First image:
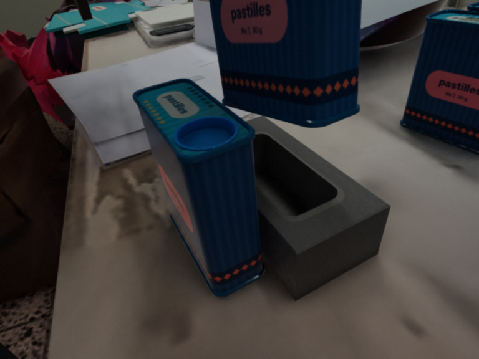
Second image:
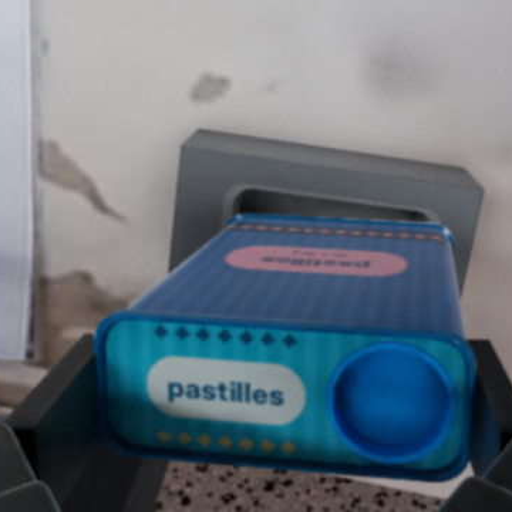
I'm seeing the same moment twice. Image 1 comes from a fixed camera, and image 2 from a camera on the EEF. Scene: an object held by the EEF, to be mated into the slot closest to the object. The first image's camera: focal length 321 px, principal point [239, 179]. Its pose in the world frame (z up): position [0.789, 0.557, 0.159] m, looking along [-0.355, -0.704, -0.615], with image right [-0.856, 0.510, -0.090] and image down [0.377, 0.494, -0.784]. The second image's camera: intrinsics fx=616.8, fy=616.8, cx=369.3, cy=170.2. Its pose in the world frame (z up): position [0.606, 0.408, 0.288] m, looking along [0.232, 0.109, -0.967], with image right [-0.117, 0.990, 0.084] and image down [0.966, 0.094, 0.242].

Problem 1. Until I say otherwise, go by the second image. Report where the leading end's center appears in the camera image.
[337, 263]
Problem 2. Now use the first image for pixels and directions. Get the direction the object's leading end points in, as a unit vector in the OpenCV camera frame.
[0.13, 0.88, 0.46]
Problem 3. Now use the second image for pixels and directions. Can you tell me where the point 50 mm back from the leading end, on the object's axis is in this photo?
[313, 318]
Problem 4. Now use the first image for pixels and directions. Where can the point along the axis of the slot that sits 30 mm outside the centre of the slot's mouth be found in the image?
[272, 125]
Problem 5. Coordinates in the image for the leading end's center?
[282, 106]
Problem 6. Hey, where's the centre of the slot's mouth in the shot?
[273, 167]
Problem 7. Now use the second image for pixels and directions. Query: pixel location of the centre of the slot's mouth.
[330, 240]
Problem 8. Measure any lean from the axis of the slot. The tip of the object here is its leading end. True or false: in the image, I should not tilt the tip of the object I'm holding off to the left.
False
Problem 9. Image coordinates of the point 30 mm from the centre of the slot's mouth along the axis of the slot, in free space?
[332, 268]
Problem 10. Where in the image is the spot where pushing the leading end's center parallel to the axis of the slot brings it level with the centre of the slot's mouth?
[334, 226]
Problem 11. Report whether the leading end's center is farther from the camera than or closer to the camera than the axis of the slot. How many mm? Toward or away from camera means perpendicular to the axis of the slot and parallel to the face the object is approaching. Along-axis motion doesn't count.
Closer, 6 mm
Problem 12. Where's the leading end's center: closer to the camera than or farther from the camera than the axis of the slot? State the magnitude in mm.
Closer, 6 mm
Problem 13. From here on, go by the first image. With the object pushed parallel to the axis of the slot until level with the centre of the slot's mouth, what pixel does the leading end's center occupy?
[282, 165]
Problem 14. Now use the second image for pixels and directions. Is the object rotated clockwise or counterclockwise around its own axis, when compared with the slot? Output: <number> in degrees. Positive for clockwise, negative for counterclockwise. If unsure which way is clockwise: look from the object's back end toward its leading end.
-8
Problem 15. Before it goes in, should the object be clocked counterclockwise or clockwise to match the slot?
clockwise
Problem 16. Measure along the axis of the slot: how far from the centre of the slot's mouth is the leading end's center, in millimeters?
40 mm
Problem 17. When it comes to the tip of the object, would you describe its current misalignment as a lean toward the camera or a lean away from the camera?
Away
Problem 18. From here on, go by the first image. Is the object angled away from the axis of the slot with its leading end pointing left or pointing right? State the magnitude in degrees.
Right, 3°
